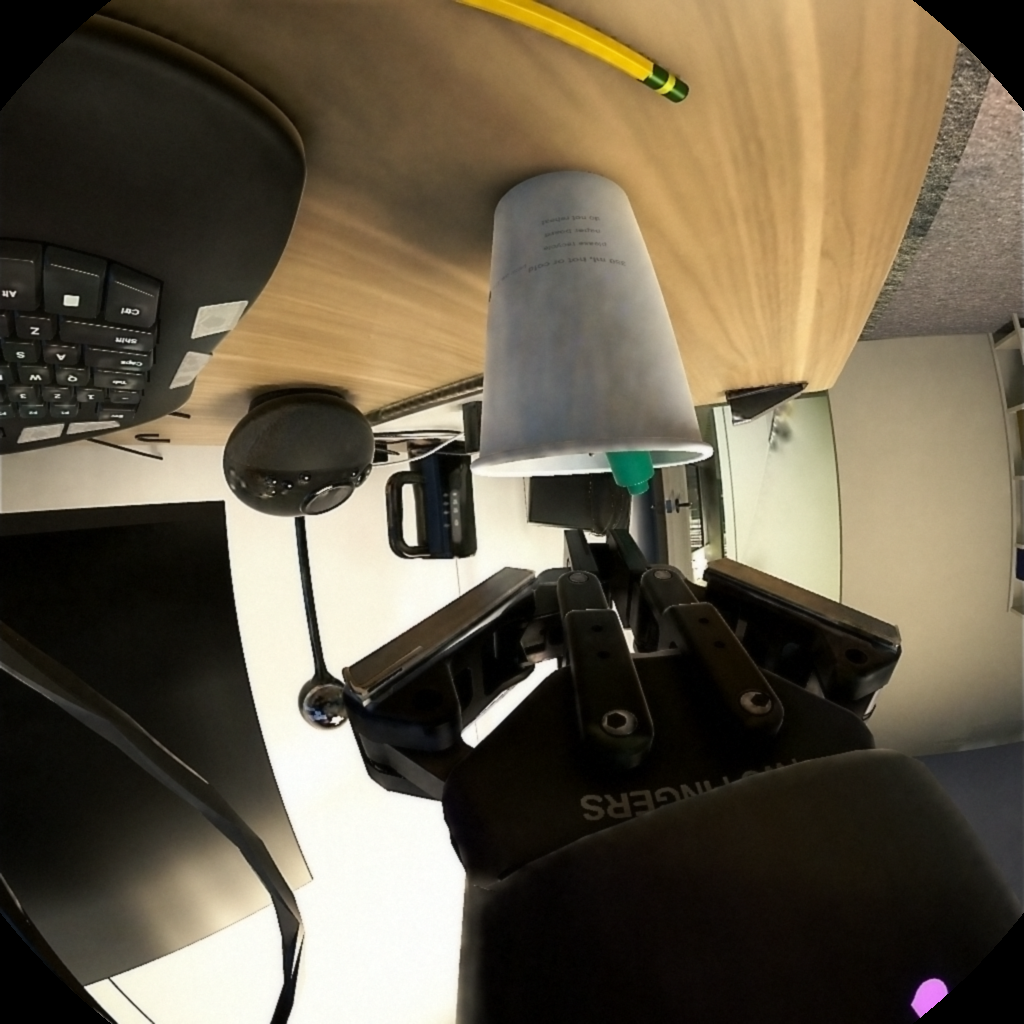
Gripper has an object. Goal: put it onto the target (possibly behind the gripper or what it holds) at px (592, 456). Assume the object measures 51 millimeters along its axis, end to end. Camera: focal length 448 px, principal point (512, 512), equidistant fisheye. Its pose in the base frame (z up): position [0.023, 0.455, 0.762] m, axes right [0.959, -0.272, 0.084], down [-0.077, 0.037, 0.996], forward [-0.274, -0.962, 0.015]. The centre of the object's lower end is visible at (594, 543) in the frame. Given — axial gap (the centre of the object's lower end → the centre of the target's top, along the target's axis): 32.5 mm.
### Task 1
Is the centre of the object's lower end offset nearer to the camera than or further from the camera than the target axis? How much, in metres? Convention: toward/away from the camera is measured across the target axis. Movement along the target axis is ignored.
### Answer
Unclear from this view: somewhere between 0.0060 m nearer and 0.0120 m further. A closer look or another angle would help.
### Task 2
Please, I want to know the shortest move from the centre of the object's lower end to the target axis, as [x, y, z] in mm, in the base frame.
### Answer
[1.9, -1.8, 0.0]
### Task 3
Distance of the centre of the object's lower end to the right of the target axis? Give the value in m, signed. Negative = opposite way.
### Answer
-0.0021
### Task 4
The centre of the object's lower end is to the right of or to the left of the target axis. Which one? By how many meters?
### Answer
Left, 0.0021 m
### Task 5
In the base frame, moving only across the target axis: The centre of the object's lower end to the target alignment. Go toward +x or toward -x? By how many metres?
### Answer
+x, 0.0019 m
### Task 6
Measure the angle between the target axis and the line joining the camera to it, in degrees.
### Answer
85 deg
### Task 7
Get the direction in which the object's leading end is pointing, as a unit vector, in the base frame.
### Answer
[0.05, -0.07, -1.00]
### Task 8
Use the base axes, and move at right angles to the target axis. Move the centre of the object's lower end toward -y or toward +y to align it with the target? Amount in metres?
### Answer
Can't tell exactly from this view: probably between 0.0120 m -y and 0.0010 m +y. A closer look or another angle would help.
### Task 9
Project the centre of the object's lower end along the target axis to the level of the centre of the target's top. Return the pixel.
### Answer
(587, 456)
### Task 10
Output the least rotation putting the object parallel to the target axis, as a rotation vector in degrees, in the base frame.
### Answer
[4, 3, 0]
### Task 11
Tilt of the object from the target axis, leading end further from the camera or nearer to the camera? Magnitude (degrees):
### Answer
Further, 4 deg
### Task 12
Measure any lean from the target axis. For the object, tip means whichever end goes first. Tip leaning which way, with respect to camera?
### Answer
Away from the camera.
